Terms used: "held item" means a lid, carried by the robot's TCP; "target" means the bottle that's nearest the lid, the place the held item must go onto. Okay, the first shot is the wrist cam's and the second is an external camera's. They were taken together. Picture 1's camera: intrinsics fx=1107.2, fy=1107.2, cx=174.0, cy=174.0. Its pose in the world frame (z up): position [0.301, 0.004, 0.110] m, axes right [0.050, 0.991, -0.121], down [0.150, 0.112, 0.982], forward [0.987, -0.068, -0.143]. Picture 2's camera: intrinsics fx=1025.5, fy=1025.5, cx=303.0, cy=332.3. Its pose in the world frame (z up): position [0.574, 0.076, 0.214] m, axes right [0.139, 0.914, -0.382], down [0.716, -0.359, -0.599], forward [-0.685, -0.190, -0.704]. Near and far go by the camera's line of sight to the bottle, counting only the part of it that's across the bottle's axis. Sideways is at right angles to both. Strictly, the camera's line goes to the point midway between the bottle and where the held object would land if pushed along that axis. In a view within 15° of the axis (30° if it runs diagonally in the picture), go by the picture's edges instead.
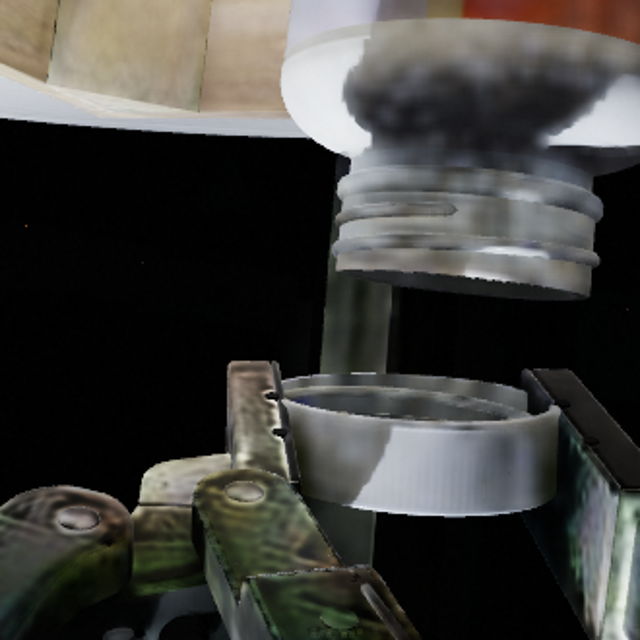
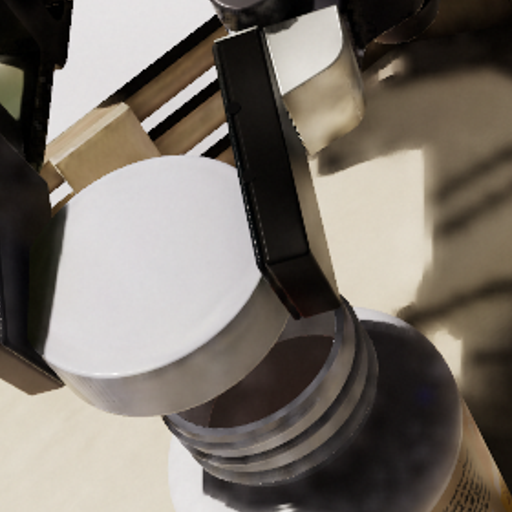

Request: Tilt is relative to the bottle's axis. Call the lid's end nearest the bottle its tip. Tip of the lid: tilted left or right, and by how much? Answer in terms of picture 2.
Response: Left by 2°
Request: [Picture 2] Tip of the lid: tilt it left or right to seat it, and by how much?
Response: Right by 2°
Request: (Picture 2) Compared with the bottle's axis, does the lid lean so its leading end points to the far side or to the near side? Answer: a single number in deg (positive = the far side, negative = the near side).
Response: 8
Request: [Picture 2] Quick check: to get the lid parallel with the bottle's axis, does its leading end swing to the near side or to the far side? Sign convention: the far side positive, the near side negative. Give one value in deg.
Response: -8
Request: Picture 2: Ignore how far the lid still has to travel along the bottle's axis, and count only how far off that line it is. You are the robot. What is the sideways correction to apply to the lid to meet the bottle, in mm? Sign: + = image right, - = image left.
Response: +5 mm
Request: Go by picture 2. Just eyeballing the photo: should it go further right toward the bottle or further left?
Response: It should go further right.
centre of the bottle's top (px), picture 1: [459, 285]
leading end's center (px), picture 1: [409, 395]
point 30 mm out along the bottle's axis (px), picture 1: [440, 503]
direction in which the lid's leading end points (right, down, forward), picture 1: [0.02, -1.00, 0.03]
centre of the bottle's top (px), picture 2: [246, 347]
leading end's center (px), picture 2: [171, 302]
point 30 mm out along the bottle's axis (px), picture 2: [158, 223]
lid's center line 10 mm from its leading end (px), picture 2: [145, 263]
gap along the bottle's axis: 16 mm
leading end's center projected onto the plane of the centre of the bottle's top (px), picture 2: [217, 363]
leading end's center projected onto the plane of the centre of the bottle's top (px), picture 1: [419, 281]
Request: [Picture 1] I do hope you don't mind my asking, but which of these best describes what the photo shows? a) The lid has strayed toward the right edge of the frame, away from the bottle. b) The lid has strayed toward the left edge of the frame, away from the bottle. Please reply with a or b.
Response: b
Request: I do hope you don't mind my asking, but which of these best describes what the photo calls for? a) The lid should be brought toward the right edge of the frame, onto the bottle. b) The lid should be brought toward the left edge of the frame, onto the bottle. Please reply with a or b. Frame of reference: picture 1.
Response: a
